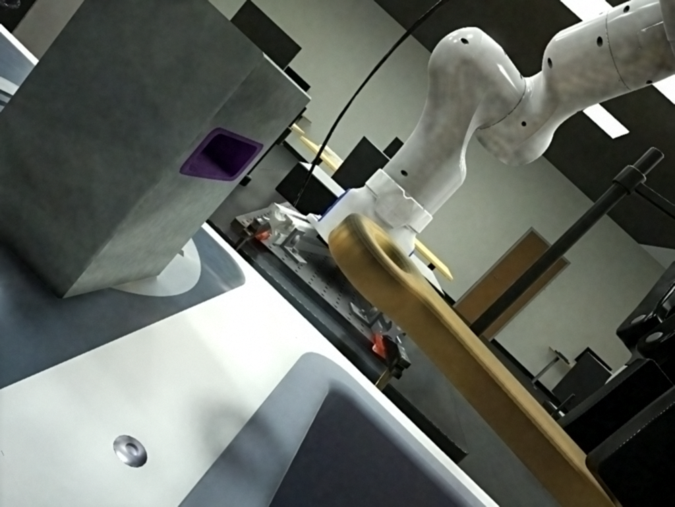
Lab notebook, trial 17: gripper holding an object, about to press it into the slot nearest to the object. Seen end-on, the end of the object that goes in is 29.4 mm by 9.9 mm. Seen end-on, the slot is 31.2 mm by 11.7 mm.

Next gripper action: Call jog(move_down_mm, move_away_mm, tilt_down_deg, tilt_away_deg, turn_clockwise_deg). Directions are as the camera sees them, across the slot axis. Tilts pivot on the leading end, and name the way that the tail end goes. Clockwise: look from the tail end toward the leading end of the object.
jog(8.3, -0.7, -5, 0, 6)
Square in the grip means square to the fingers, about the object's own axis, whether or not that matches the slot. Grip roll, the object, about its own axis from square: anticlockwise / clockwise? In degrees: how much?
21 degrees anticlockwise
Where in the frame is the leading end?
(340, 222)
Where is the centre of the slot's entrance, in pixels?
(225, 158)
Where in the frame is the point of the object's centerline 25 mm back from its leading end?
(405, 297)
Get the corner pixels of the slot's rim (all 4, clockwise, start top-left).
(217, 132), (259, 147), (232, 178), (185, 170)
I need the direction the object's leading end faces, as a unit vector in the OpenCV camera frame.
[-0.66, -0.75, 0.06]
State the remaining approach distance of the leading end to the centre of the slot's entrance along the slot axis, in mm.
32.7 mm
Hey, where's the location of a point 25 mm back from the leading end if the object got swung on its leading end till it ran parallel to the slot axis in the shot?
(412, 291)
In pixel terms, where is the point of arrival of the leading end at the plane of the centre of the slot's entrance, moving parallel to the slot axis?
(248, 135)
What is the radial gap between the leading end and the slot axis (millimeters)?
8.4
